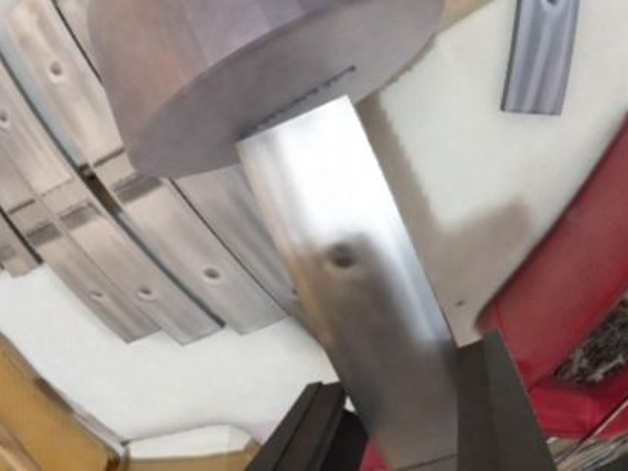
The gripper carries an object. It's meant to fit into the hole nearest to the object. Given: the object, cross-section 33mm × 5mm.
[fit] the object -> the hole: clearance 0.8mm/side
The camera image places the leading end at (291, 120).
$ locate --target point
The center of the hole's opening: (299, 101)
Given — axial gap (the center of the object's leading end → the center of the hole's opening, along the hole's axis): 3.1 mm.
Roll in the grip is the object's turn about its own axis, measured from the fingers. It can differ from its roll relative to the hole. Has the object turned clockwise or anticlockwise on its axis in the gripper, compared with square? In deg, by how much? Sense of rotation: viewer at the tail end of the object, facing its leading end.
5° clockwise
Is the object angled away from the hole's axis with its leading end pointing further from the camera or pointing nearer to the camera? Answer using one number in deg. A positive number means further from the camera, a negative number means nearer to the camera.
-6
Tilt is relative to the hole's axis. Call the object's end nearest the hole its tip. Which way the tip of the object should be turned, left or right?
It should be turned to the left.
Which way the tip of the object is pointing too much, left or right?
It points too much to the right.
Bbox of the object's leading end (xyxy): [233, 94, 350, 144]
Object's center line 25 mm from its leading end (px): (328, 208)
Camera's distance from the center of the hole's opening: 11.0 cm
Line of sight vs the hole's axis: 75°
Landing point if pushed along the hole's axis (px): (285, 110)
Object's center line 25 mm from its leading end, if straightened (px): (338, 205)
